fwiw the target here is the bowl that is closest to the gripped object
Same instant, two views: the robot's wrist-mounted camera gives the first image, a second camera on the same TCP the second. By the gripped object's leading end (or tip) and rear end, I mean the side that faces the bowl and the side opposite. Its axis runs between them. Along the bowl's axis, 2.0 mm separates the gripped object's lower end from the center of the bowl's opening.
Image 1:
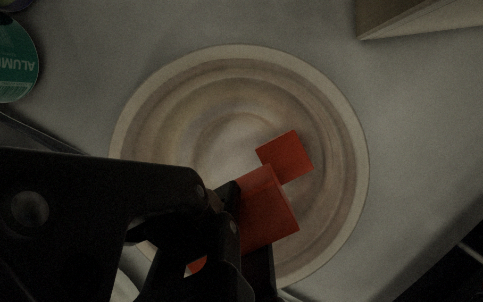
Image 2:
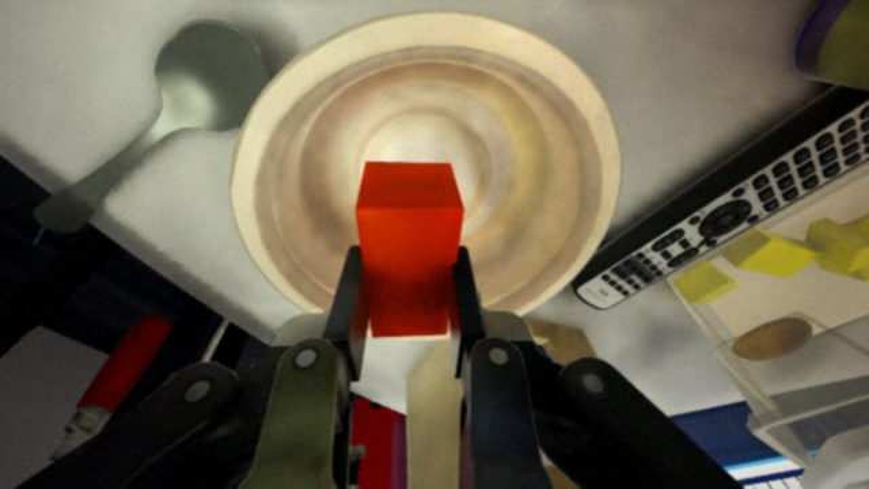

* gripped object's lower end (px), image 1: (235,205)
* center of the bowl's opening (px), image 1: (236,182)
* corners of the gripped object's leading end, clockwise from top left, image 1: (180,206), (268,162), (291,204), (204,245)
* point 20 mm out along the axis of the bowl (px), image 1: (234,195)
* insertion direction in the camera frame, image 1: [0.03, -0.21, 0.98]
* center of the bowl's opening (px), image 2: (436,240)
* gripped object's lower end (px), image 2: (408,231)
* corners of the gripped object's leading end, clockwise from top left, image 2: (365,160), (451,162), (439,281), (376,282)
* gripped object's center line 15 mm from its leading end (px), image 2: (409,256)
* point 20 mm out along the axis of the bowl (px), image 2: (441,274)
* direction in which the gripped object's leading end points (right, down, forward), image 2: [-0.09, -0.64, 0.77]
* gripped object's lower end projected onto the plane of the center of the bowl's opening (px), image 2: (408,228)
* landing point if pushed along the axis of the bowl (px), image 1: (235,204)

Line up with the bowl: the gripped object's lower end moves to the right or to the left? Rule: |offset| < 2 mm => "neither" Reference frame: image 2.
right

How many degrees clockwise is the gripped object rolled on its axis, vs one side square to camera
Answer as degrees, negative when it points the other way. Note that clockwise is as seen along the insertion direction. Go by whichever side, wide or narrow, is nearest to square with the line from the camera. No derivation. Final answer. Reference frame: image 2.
1.5

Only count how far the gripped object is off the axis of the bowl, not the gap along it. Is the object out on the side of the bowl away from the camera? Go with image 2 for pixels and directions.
No

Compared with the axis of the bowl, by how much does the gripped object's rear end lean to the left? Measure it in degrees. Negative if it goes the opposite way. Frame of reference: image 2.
0.5
